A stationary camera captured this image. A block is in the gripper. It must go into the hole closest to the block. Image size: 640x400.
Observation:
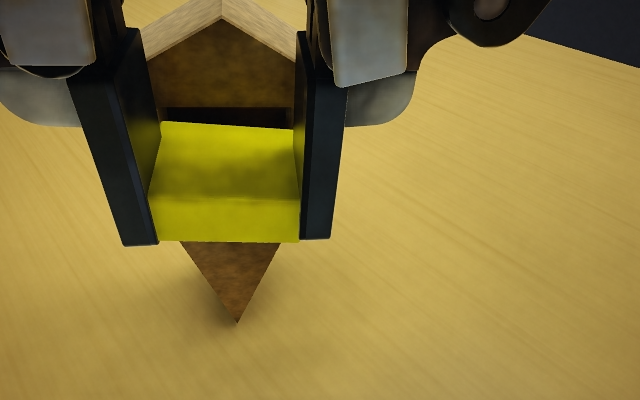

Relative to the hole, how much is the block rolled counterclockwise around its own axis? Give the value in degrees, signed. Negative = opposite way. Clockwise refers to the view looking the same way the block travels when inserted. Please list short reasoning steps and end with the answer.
Across its leading end, its midline runs from (162, 141) to (294, 149)
Matched to the hole, that would run from (162, 145) to (294, 146)
So it's rolled about 4° clockwise
Answer: -4
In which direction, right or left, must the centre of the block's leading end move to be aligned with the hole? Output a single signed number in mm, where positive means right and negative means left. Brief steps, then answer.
Leading end at (230, 145), hole at (227, 132)
Gap along the axis ≈ 5.4 mm
Pushed straight in, it lands at (230, 135)
Its miss has a component of 2.4 px right
Scale that way ≈ 4.0 px/mm
Offset = 2.4 / 4.0 = 0.6 mm
Answer: -0.6
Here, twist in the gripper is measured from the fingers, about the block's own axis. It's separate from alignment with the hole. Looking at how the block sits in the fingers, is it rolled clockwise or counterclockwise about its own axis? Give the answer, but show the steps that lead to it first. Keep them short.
Across its leading end, its midline runs from (162, 141) to (294, 149)
Square in the fingers, that would run from (163, 147) to (294, 144)
So it's rolled about 6° clockwise
Answer: Clockwise
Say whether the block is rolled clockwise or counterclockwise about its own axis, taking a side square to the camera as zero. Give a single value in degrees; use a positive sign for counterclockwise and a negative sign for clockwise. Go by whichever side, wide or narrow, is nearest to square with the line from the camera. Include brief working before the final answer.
Across its leading end, its midline runs from (162, 141) to (294, 149)
Square to the camera, that would run from (162, 141) to (294, 150)
So it's rolled about 0°
Answer: 0
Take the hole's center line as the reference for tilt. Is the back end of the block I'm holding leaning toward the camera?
No.
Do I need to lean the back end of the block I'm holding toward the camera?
Yes.
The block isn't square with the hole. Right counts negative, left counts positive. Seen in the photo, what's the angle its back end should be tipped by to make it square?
-2°
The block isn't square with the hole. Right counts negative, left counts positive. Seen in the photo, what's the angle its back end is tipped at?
2°
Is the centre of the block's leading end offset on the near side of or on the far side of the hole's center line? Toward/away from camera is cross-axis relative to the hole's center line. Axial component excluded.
Far side
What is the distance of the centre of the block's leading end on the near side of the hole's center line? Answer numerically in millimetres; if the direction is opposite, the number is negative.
-0.8
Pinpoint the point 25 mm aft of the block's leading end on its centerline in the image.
(227, 215)
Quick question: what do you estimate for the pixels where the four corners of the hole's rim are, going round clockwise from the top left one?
(155, 107), (293, 107), (291, 154), (162, 156)
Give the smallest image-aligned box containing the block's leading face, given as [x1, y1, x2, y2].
[160, 119, 297, 169]
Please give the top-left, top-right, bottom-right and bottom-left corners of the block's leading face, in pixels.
(160, 119), (297, 128), (291, 169), (163, 162)
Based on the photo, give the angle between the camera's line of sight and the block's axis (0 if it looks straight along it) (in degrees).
34°
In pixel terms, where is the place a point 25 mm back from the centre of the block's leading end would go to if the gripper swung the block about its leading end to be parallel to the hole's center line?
(231, 208)
